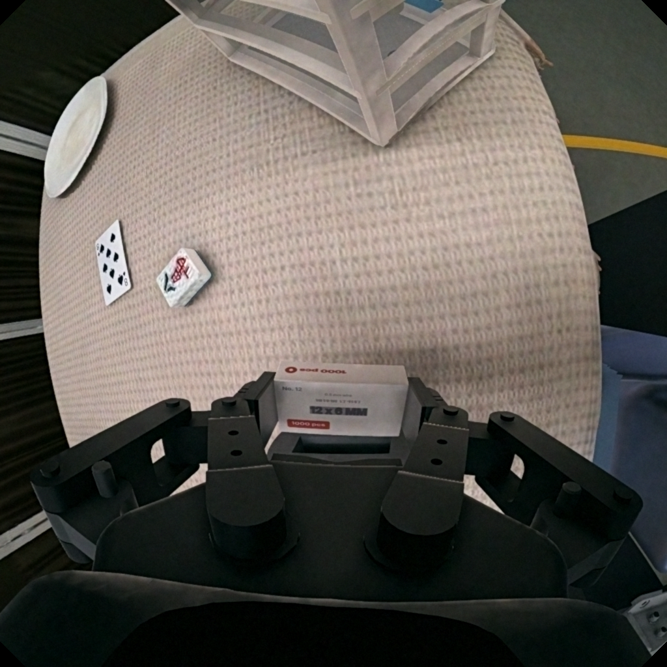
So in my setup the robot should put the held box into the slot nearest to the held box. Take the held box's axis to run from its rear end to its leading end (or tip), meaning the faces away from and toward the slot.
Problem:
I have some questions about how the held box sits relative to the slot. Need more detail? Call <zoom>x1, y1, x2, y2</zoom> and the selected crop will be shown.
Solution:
<zoom>170, 350, 430, 610</zoom>
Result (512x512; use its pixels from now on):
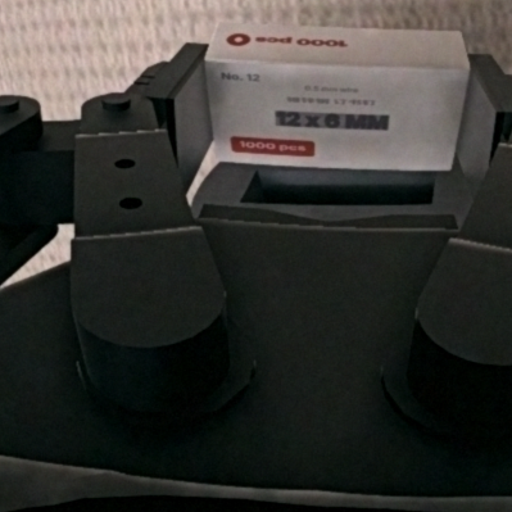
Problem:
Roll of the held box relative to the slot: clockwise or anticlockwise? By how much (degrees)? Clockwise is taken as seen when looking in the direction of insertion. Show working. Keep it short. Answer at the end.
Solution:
Across its leading end, its midline runs from [221, 140] to [448, 149]
Matched to the slot, that would run from [226, 127] to [448, 163]
So it's rolled about 10° anticlockwise
Answer: Anticlockwise, 10°
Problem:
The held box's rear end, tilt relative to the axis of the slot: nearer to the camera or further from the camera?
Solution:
Nearer
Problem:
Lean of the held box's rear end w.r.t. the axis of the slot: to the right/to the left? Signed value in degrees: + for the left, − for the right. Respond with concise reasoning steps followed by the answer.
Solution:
Leading end at [334, 147]
20 mm back along its center line: [336, 82]
If it were straight, that would be at [318, 76]
The difference has a component of 16.2 px to the right
At about 4.47 px/mm, that's 16.2 / 4.47 = 3.6 mm
Its rear end leans asin(3.6 / 20) = 10° that way, so its leading end points to the left
Answer: -10
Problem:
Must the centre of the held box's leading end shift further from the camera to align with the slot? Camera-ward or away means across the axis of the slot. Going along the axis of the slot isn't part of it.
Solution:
Yes
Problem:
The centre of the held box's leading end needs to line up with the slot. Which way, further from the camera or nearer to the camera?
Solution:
Further
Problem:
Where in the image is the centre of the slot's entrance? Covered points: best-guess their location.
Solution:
[337, 187]
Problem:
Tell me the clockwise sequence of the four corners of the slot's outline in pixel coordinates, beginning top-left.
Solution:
[256, 169], [436, 167], [432, 204], [239, 202]
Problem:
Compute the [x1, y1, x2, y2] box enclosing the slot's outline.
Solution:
[239, 167, 436, 204]
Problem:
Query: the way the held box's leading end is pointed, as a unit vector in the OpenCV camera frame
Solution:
[-0.02, 0.89, 0.46]
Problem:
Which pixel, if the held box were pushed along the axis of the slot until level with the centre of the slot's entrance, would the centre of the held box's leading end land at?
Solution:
[353, 229]
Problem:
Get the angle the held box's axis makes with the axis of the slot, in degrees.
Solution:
15°
